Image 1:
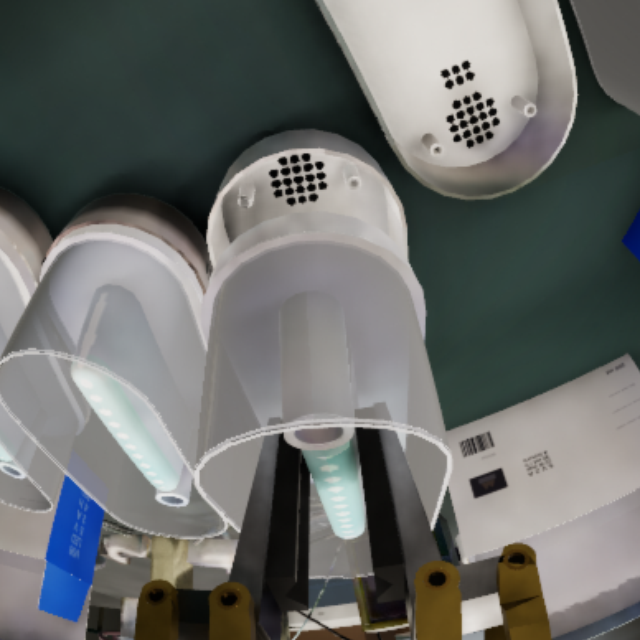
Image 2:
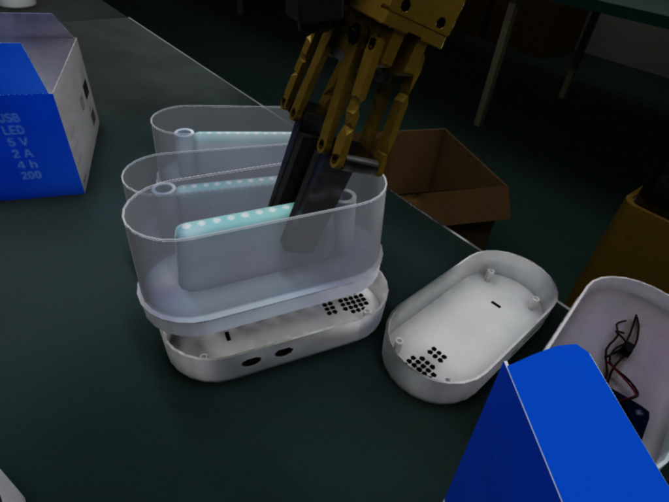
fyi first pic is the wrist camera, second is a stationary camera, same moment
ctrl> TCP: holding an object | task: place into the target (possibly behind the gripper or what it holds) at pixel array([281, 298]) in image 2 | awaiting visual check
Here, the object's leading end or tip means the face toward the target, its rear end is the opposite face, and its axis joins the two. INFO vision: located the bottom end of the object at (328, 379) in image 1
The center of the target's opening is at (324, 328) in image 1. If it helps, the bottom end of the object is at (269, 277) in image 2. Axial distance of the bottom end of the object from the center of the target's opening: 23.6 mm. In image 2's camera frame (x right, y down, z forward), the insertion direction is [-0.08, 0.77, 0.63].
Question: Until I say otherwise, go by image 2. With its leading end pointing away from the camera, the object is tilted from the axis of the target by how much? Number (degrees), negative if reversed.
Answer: -1
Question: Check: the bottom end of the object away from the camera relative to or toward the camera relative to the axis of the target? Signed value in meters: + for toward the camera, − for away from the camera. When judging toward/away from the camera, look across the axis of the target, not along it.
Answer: +0.002
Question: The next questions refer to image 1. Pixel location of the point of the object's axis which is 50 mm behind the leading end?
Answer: (337, 479)
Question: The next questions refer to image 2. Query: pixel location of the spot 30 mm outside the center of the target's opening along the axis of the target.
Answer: (281, 270)
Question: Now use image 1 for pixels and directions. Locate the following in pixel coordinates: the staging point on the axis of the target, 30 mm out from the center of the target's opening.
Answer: (330, 377)
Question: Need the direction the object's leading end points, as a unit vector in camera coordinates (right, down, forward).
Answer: [-0.04, -0.65, 0.76]
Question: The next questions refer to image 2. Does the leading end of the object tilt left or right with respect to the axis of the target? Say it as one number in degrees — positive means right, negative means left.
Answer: +1
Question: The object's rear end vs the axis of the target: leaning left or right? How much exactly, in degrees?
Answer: Left, 1 degree
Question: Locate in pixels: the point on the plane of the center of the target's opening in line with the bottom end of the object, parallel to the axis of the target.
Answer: (269, 300)
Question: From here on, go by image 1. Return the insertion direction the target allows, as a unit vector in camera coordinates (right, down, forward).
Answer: [-0.05, -0.63, 0.78]
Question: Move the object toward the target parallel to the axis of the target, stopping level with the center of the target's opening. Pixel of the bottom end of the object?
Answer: (324, 342)
